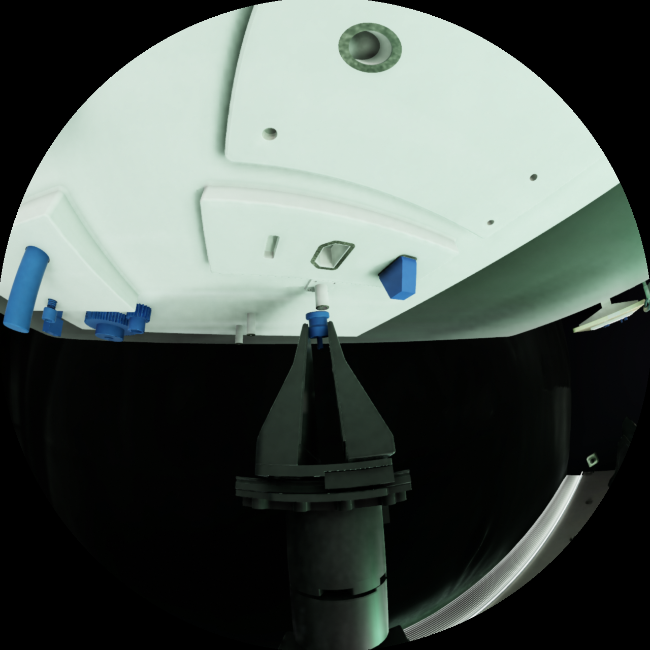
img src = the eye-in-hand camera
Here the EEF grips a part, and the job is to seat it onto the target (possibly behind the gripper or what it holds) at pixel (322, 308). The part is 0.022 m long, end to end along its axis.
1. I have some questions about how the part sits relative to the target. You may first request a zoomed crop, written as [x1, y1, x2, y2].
[270, 270, 370, 370]
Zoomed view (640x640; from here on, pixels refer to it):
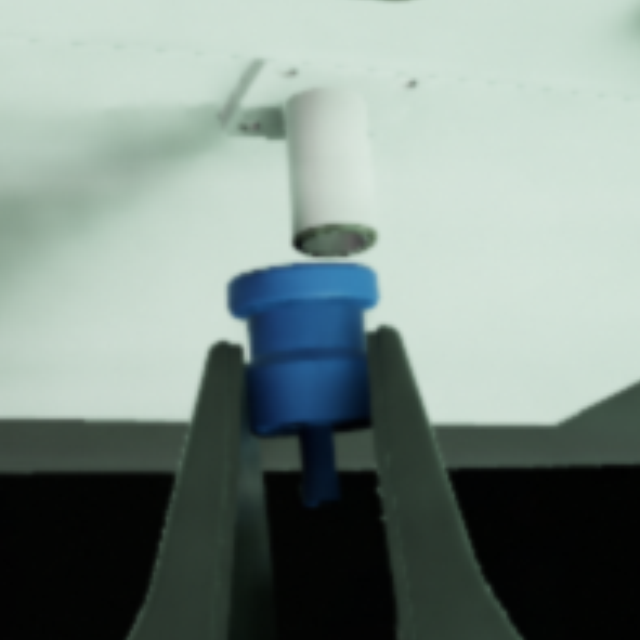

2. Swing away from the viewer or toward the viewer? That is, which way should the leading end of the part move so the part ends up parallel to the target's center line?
away

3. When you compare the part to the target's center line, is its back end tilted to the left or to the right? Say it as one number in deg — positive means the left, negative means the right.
-1.0

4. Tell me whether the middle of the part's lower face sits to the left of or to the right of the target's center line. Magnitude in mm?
left, 3.5 mm
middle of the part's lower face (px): x=301, y=275
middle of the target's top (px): x=335, y=244
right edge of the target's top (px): x=379, y=241
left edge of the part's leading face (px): x=225, y=282
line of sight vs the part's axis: 79.1°
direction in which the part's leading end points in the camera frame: [-0.09, -0.99, 0.14]
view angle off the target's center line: 69.9°
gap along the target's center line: 3.0 mm
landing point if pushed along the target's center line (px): x=299, y=245
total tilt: 8.1°
